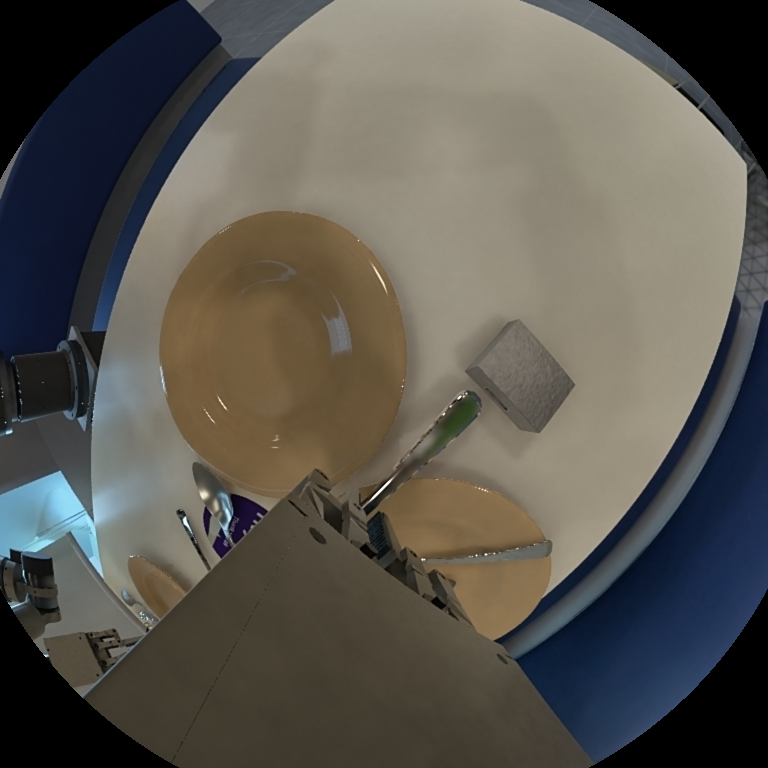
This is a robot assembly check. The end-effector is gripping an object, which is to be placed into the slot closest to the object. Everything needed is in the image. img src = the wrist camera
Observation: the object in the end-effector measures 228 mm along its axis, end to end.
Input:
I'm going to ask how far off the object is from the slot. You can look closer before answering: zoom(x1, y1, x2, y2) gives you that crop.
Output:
zoom(380, 340, 540, 500)
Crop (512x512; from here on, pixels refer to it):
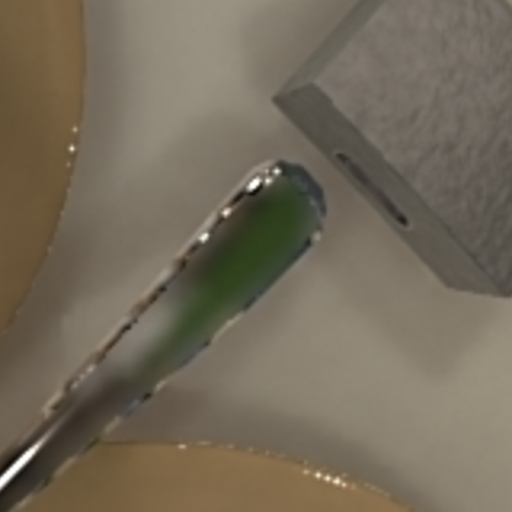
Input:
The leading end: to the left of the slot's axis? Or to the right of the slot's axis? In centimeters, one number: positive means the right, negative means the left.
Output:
-1.11
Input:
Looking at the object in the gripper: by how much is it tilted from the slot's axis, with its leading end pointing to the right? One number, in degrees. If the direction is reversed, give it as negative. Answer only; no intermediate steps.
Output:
1
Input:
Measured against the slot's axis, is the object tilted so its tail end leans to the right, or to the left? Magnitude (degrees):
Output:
Left, 1°
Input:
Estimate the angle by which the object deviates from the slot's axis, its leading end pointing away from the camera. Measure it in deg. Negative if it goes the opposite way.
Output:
1
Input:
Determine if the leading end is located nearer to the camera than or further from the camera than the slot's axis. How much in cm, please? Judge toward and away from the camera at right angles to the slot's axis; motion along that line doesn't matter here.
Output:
Hard to tell from this view: somewhere between 1.00 cm nearer and 0.00 cm. I'd look again from closer, or from another side.
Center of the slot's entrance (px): (373, 190)
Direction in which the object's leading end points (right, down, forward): [0.71, -0.70, 0.07]
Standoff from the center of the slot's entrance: 0.81 cm
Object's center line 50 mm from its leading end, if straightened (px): (132, 367)
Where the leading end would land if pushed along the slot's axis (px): (337, 147)
